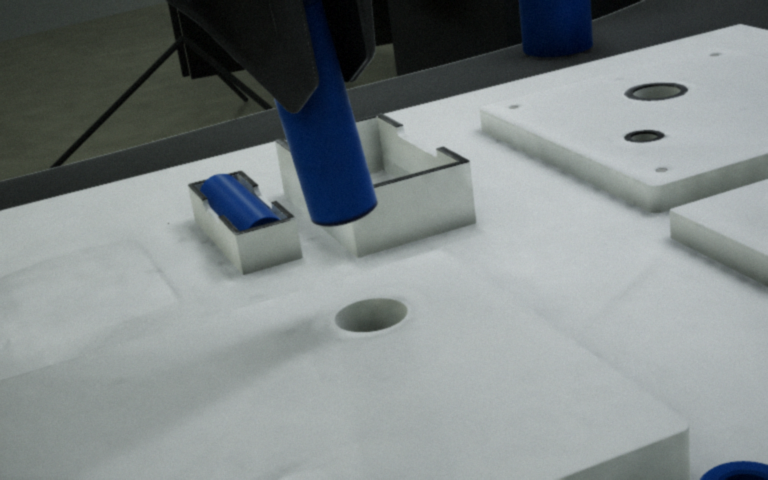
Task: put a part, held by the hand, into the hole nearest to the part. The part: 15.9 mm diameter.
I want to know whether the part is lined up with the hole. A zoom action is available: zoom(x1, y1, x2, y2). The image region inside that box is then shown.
zoom(170, 60, 490, 380)
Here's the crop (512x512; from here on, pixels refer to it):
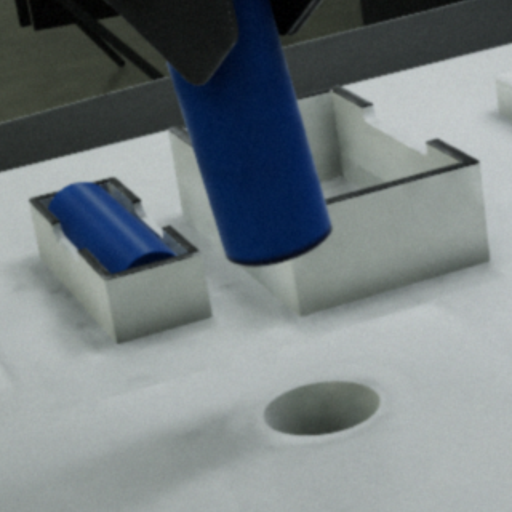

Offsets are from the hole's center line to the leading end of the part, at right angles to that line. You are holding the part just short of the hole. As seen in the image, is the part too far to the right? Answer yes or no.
No

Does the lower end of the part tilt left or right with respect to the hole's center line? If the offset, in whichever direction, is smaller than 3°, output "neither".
Right

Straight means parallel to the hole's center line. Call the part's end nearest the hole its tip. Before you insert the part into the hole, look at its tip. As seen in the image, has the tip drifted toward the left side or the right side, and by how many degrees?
The right side, 7 degrees

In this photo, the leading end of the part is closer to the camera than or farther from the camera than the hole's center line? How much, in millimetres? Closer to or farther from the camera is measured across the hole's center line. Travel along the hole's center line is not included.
3 mm farther

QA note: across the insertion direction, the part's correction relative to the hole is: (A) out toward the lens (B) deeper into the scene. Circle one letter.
A
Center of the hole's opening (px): (321, 407)
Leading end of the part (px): (279, 243)
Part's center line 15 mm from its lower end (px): (251, 147)
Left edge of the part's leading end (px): (226, 258)
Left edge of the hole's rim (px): (263, 416)
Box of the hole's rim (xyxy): [263, 381, 379, 434]
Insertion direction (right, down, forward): [0.13, 0.91, 0.38]
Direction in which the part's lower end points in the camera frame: [0.25, 0.89, 0.38]
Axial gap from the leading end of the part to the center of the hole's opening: 25 mm
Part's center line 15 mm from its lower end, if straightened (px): (264, 145)
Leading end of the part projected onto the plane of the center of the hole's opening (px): (303, 399)
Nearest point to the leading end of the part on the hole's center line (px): (298, 249)
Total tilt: 7°
